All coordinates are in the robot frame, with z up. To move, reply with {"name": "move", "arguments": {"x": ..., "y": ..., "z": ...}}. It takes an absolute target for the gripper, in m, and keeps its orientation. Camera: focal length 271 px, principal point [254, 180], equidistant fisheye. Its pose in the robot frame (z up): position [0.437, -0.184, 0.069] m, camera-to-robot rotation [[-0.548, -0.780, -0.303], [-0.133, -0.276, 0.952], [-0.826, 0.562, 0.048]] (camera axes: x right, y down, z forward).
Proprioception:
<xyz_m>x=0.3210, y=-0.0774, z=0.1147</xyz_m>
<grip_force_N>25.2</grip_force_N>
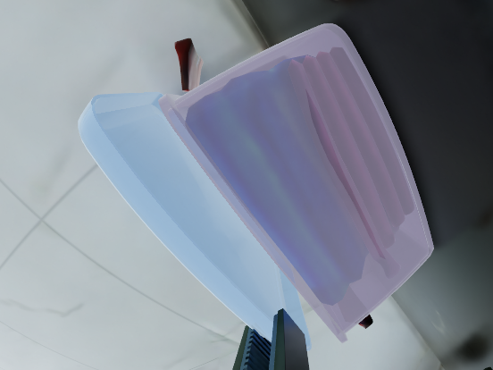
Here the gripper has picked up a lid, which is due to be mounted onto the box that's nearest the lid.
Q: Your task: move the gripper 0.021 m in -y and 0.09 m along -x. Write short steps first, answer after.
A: Now at x=0.3210, y=-0.0774, z=0.1147
Move by x=-0.0900, y=-0.0210, z=0.0000
x: 0.3210 - 0.0900 = 0.2310
y: -0.0774 - 0.0210 = -0.0984
z: 0.1147 + 0.0000 = 0.1147
Final answer: {"name": "move", "arguments": {"x": 0.2310, "y": -0.0984, "z": 0.1147}}
